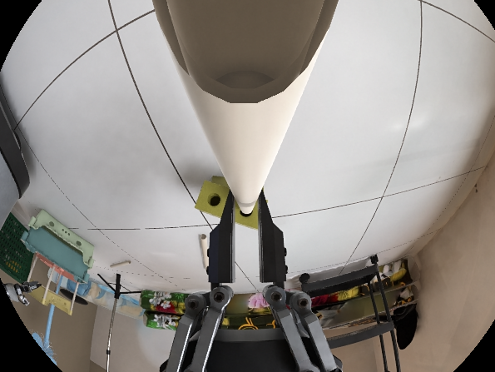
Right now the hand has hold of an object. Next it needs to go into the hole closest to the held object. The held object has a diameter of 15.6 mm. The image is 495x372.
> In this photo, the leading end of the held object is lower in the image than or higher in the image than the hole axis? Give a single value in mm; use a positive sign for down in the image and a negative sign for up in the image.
-3

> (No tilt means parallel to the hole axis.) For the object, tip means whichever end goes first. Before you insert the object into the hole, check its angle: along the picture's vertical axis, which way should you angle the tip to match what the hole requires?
Down

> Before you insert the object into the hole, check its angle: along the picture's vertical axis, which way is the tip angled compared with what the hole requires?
Up

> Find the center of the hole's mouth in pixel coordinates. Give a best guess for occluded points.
(246, 210)

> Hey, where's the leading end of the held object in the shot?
(246, 207)

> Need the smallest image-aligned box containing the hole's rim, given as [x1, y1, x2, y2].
[239, 203, 252, 216]

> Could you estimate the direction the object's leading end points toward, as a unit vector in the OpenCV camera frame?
[-0.06, 0.24, 0.97]

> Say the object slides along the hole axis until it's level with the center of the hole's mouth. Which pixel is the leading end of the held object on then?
(246, 208)

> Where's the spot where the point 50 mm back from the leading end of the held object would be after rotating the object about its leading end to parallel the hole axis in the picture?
(246, 200)
